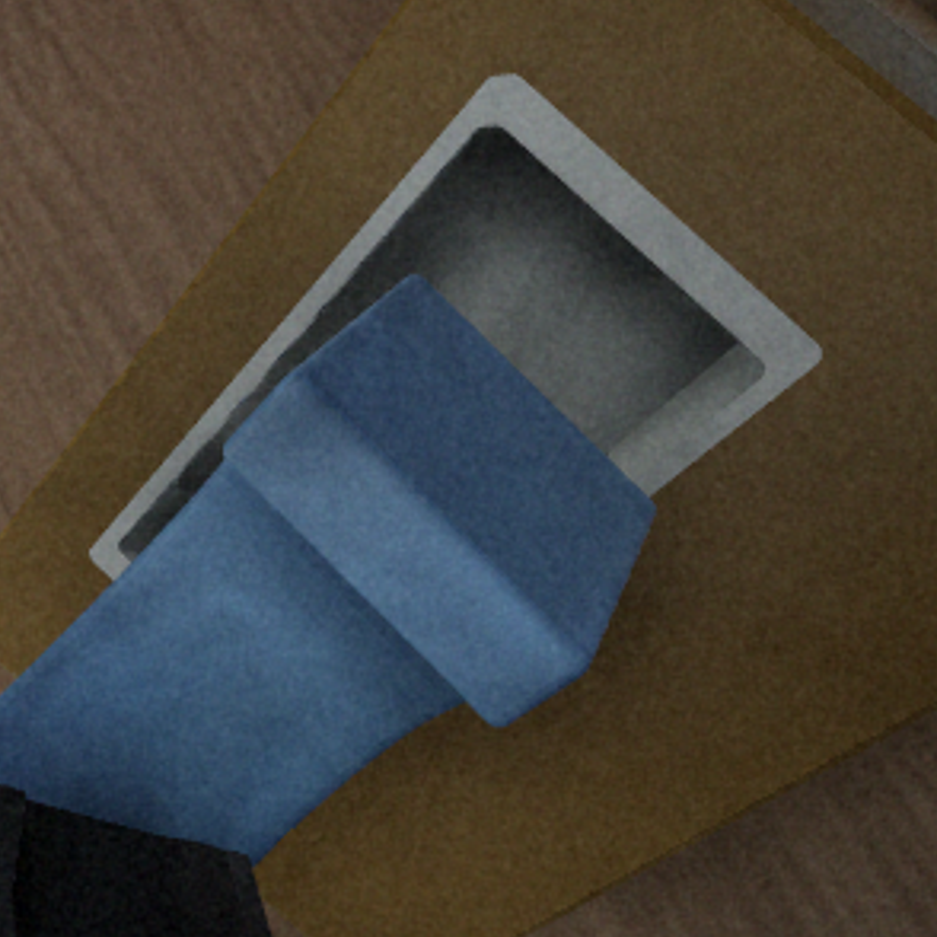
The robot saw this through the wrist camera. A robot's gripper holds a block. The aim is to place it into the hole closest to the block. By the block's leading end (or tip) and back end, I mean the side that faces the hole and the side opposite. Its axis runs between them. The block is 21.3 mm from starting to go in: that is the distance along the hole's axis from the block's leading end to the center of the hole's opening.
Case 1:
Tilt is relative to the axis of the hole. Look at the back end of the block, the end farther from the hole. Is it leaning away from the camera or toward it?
Toward it
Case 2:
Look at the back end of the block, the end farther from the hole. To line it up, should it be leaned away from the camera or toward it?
Away
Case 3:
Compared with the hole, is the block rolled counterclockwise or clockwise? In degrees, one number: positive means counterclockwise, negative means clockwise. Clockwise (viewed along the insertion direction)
-1.0
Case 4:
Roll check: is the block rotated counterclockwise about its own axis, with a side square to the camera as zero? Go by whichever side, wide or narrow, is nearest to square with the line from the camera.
No
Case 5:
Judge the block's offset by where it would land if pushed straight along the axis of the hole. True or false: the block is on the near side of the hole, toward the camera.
False
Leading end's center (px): (304, 599)
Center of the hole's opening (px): (390, 472)
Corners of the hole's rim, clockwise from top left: (486, 116), (783, 360), (319, 736), (109, 552)
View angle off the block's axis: 30.8°
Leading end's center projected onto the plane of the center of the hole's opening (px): (367, 505)
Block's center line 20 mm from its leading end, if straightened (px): (231, 709)
